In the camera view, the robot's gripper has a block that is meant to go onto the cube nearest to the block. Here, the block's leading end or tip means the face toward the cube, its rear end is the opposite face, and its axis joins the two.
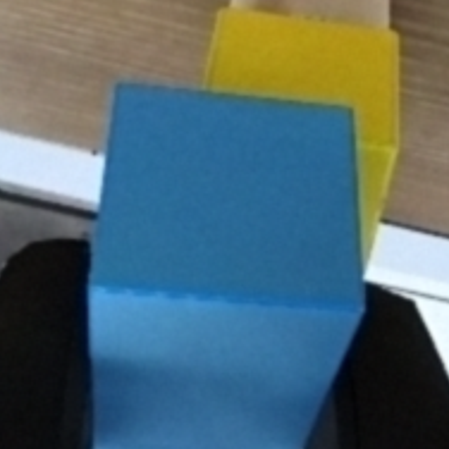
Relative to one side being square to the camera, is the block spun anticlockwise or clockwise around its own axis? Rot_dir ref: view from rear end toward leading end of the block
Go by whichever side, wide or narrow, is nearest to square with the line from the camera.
Clockwise
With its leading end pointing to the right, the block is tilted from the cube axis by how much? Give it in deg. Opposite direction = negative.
-5.7
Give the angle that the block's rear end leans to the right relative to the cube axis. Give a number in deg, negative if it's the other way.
5.7
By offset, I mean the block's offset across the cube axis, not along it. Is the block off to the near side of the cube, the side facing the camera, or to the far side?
far
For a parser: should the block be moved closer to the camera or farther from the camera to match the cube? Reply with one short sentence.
It should be moved closer to the camera.
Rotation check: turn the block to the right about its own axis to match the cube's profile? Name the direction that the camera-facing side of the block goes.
No
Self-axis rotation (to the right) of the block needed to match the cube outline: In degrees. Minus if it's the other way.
-3.7
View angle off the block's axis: 54.7 deg
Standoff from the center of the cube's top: 5.8 mm
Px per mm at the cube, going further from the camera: 4.7
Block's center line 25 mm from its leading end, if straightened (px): [190, 371]
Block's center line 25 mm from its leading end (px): [208, 386]
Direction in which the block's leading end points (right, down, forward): [0.00, -0.84, 0.55]
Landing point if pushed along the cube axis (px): [219, 208]
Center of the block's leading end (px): [215, 235]
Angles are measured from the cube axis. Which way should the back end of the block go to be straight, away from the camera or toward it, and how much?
Toward the camera, 7.6 degrees.
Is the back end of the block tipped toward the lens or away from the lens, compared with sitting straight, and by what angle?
Away from the lens, 7.6°
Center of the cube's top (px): [286, 206]
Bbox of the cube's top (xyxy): [187, 118, 401, 282]
